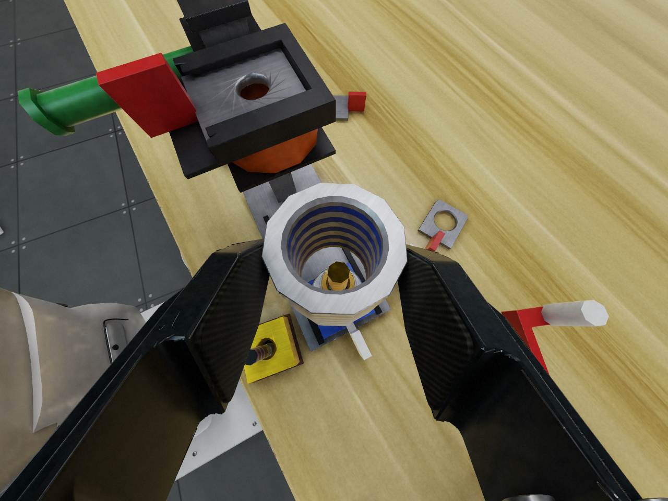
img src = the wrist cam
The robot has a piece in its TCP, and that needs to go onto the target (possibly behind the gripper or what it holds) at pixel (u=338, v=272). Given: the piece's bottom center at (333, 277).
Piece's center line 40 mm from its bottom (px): (334, 245)
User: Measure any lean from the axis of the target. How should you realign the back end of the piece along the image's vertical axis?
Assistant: Tilt it down
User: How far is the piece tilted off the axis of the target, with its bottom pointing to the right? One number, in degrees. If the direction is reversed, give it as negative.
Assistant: -0.9
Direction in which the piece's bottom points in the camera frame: [-0.01, 0.38, 0.93]
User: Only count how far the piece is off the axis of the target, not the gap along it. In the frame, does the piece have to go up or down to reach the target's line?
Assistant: It has to go up in the frame.
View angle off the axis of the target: 12.2 degrees
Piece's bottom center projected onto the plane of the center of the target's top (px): (333, 279)
